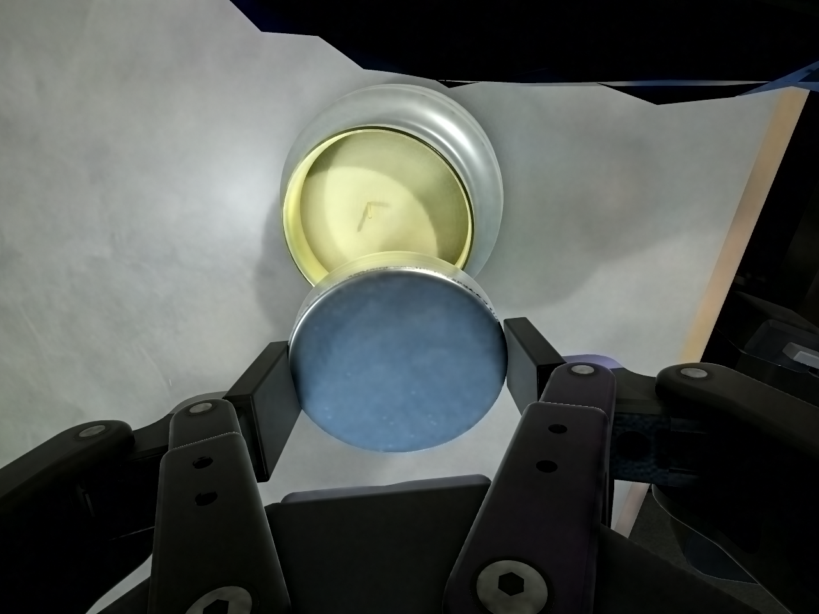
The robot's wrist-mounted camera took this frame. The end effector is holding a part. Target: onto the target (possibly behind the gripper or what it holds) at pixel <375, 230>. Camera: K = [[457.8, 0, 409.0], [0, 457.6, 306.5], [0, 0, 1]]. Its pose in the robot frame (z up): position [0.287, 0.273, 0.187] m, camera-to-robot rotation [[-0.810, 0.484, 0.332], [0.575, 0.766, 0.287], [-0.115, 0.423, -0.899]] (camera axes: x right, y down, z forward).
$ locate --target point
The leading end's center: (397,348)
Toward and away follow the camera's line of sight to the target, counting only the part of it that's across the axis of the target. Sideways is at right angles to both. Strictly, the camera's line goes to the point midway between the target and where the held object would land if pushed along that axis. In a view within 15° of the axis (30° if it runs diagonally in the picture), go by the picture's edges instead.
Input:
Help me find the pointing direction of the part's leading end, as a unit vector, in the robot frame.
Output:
[0.12, -0.10, -0.99]

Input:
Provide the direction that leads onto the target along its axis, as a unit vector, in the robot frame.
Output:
[0.00, 0.00, -1.00]

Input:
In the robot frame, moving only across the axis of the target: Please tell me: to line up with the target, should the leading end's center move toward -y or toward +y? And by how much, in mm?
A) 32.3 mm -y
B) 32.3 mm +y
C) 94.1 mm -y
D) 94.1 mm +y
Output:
A

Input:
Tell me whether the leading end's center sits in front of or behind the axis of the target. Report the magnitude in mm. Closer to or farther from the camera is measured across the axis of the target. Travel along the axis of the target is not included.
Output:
28.9 mm behind

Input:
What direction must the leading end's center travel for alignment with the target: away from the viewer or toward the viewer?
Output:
Toward

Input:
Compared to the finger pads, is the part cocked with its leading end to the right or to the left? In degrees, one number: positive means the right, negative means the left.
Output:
-1

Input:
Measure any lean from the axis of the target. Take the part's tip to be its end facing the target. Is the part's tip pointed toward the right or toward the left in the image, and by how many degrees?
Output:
Toward the left, 9°

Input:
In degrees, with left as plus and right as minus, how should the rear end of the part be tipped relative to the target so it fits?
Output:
+9°

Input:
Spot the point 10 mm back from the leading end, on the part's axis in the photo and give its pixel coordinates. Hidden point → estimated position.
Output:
(398,365)

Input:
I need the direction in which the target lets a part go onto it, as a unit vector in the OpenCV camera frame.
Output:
[0.12, -0.42, 0.90]

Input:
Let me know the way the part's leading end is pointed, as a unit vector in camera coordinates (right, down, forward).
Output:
[-0.04, -0.44, 0.90]

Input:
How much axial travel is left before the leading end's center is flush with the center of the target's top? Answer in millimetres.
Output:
11.0 mm

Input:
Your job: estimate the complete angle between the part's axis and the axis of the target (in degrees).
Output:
9
